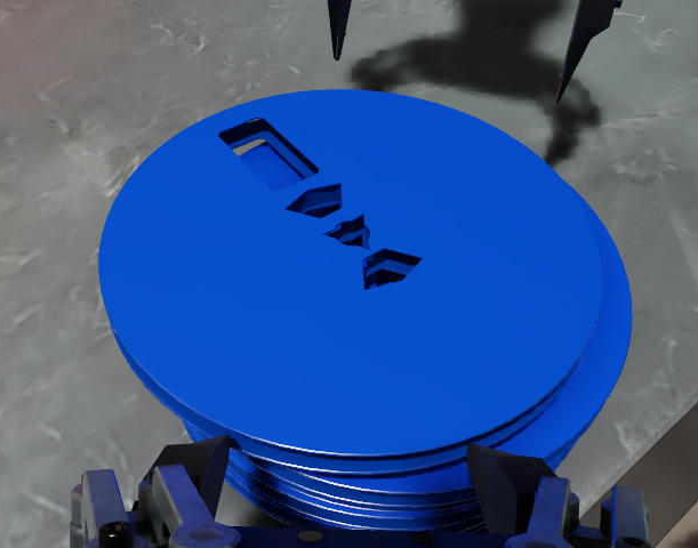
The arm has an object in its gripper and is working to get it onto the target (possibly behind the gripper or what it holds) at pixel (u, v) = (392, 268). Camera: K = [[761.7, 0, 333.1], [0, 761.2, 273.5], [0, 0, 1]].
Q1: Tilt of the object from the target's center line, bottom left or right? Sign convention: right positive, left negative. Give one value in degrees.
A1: -1
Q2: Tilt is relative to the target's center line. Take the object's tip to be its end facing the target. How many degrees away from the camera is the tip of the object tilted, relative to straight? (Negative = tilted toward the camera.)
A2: -4°
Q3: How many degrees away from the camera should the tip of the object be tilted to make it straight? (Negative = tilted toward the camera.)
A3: 4°
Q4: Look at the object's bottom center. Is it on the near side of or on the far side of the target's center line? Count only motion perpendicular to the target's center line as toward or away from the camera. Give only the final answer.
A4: near side
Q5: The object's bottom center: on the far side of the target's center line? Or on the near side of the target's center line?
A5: near side
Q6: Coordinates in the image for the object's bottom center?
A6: [350, 254]
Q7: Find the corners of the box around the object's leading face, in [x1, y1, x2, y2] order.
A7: [105, 111, 594, 475]
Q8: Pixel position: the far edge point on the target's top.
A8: [400, 116]
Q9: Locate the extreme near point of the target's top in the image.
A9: [381, 493]
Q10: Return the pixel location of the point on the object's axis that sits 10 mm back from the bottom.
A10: [351, 235]
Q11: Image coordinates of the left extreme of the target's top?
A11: [161, 251]
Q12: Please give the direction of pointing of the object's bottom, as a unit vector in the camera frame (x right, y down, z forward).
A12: [-0.03, 0.67, 0.74]
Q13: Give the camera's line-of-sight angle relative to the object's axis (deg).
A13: 43
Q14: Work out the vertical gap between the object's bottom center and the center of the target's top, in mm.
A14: 8.7
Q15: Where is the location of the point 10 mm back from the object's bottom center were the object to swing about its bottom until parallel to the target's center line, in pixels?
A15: [351, 237]
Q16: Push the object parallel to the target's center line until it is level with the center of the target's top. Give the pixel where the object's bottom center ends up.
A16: [349, 269]
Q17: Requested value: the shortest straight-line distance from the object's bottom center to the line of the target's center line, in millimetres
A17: 16.4
